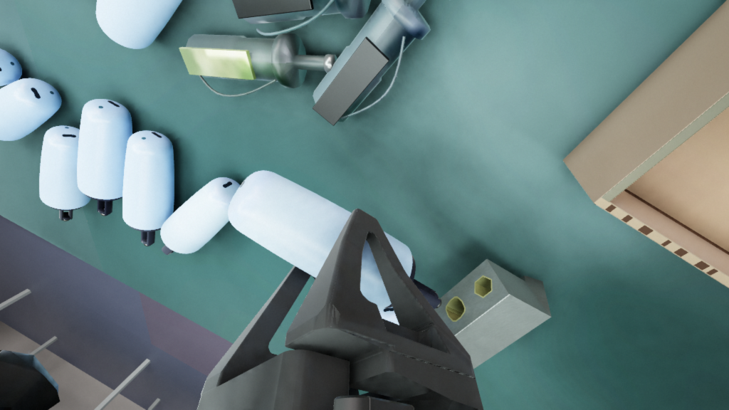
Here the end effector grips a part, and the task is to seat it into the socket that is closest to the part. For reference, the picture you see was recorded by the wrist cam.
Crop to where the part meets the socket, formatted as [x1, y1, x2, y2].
[390, 260, 490, 360]
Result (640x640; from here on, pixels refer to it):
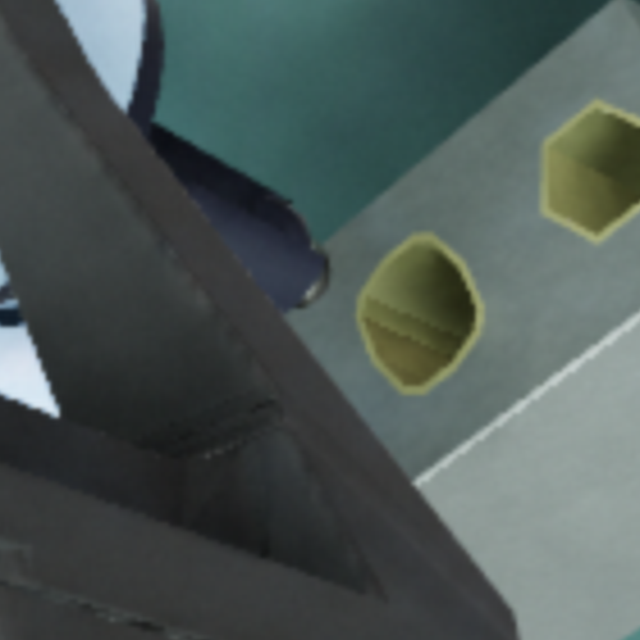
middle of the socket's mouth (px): (417, 312)
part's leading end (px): (317, 283)
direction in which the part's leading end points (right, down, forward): [0.77, 0.51, 0.39]
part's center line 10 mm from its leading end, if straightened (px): (245, 251)
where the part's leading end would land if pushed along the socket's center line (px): (398, 319)
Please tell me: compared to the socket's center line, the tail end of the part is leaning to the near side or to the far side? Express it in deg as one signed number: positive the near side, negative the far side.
0
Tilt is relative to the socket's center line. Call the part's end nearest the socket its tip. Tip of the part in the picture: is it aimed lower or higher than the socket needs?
lower
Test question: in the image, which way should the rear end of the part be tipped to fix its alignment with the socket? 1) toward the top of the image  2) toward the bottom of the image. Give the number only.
2
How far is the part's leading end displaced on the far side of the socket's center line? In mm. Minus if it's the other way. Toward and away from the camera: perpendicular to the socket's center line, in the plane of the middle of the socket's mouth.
+2.1
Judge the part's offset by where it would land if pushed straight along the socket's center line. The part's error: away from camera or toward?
Away from the camera.
